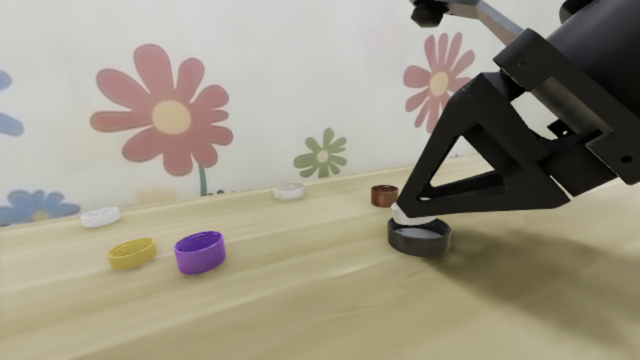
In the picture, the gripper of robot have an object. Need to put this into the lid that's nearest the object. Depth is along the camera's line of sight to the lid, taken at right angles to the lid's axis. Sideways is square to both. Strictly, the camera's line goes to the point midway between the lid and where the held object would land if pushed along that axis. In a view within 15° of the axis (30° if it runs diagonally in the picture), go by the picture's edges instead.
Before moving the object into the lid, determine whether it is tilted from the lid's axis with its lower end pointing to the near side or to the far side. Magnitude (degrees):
2 degrees to the near side

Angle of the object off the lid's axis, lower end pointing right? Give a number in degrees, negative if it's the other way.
11

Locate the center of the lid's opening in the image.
(417, 225)

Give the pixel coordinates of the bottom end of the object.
(414, 217)

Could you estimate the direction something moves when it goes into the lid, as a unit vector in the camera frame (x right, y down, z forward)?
[0.06, 0.97, 0.25]

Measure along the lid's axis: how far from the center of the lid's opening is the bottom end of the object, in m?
0.0054 m

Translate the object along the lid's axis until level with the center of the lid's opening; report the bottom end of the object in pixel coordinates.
(414, 224)
